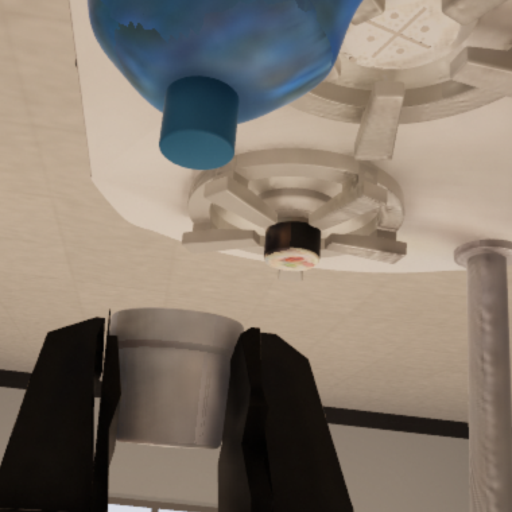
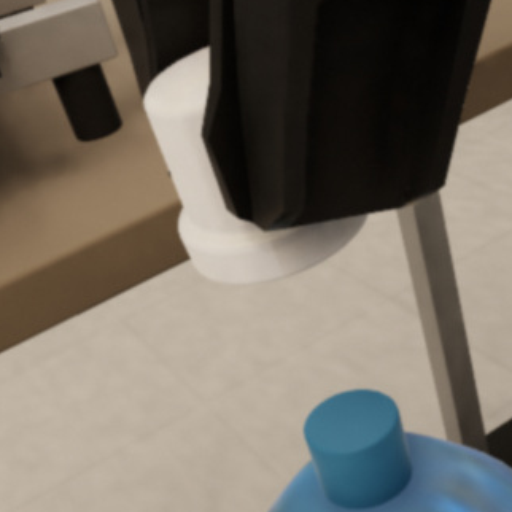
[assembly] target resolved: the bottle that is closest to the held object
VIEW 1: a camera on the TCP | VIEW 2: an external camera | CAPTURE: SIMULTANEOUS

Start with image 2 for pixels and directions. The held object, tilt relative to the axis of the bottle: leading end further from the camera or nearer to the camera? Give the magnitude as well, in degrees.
3.4° further
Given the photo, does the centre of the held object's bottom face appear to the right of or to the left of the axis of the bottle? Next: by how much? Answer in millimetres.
1.7 mm left
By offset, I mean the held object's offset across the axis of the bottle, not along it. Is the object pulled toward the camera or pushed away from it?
pulled
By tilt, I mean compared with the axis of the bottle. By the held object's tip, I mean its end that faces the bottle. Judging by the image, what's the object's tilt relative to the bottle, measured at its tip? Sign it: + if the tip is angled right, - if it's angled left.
4.1°
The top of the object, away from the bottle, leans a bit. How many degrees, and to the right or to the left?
4.1° to the left
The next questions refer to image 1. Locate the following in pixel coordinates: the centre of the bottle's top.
[196, 152]
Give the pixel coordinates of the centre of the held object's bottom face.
[178, 321]
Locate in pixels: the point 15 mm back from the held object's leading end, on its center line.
[171, 399]
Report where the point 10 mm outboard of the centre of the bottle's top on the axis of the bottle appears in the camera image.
[191, 196]
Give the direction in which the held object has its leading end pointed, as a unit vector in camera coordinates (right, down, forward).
[0.08, -0.98, 0.18]
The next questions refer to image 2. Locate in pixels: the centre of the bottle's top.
[350, 418]
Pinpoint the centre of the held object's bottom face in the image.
[281, 228]
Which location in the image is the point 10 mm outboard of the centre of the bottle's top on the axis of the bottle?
[335, 368]
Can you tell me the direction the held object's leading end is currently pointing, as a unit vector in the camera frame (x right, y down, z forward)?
[0.28, 0.75, 0.60]
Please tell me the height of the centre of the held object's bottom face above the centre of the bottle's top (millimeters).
35.4
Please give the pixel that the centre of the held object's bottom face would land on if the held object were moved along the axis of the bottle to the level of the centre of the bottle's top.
[340, 425]
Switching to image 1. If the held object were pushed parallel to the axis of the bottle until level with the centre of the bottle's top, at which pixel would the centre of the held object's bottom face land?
[196, 156]
